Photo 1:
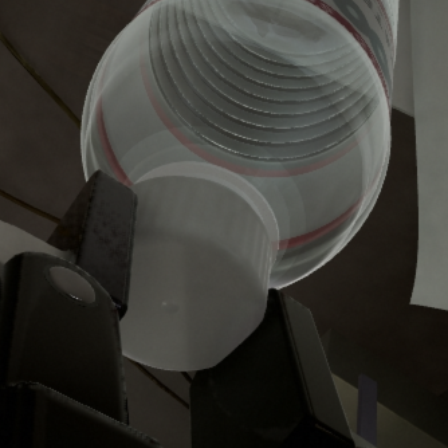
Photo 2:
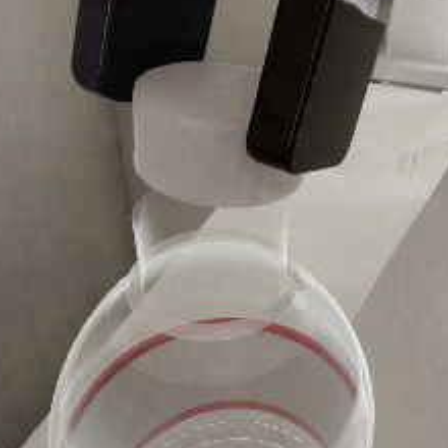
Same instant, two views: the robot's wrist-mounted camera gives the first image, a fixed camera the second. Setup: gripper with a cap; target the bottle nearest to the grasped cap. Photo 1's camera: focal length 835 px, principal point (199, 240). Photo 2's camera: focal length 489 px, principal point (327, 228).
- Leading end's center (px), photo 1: (182, 252)
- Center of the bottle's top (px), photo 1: (197, 236)
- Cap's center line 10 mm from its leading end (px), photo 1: (173, 293)
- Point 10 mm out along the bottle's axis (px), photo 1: (184, 269)
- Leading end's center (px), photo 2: (222, 163)
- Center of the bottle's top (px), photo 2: (216, 273)
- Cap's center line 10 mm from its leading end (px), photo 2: (226, 106)
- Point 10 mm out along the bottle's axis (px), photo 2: (213, 224)
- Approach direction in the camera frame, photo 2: [-0.09, 0.83, 0.54]
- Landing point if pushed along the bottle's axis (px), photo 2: (224, 244)
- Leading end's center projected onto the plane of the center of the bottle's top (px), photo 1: (205, 197)
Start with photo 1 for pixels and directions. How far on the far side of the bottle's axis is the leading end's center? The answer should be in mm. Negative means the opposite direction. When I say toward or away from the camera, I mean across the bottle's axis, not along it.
-8
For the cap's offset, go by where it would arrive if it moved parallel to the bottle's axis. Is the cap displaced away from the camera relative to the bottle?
No
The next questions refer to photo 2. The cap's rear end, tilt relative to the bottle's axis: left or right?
Right
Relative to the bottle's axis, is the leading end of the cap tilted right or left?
Left
